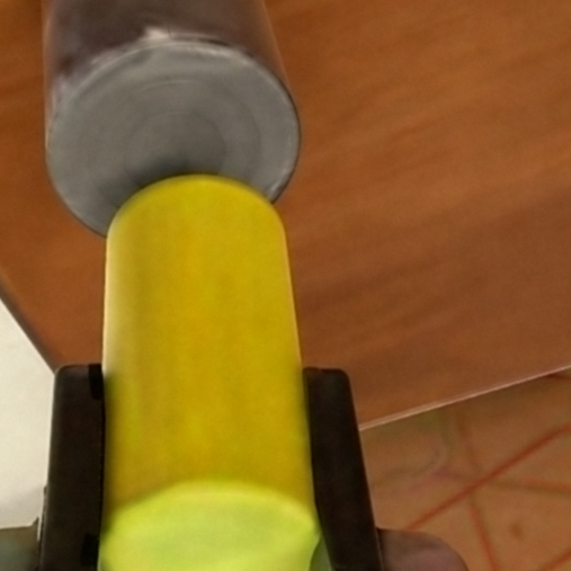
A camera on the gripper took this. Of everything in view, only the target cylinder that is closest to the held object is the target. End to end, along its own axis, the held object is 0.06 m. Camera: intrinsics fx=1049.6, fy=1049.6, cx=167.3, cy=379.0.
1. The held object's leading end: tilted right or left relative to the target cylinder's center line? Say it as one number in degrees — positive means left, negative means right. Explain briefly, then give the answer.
Leading end at (195, 242)
50 mm back along its center line: (207, 491)
If it were straight, that would be at (237, 486)
The difference has a component of 30.5 px left
At about 7.36 px/mm, that's 30.5 / 7.36 = 4.1 mm
Its tail end leans asin(4.1 / 50) = 5° that way, so its leading end points right
Answer: -5
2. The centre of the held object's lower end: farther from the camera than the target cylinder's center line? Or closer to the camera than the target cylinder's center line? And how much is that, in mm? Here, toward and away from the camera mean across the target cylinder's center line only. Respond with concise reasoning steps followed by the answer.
Leading end at (195, 242), target cylinder at (175, 156)
Gap along the axis ≈ 12.1 mm
Pushed straight on, it lands at (188, 197)
Its miss has a component of 42.3 px farther from the camera
Scale that way ≈ 4.67 px/mm
Offset = 42.3 / 4.67 = 9.1 mm
Answer: Farther, 9.1 mm
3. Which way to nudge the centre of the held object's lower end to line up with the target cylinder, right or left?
Left
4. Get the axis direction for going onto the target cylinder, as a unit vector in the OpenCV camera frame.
[-0.09, -0.75, 0.66]
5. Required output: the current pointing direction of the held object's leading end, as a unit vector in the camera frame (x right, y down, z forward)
[-0.01, -0.76, 0.65]
